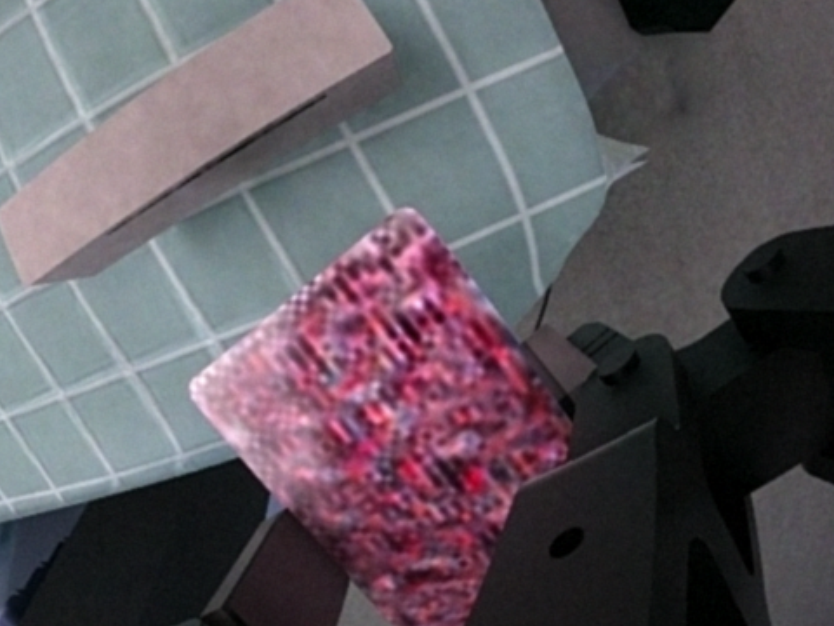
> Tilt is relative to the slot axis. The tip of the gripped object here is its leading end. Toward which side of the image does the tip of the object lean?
Left

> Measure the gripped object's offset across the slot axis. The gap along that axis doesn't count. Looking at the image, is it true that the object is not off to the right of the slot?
No

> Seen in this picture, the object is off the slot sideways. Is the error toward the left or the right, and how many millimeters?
Toward the right, 1.8 mm

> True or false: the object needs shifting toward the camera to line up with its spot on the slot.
False

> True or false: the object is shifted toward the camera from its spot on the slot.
True

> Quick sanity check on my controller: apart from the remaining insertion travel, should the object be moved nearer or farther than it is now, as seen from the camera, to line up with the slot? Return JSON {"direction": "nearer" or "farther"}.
{"direction": "farther"}
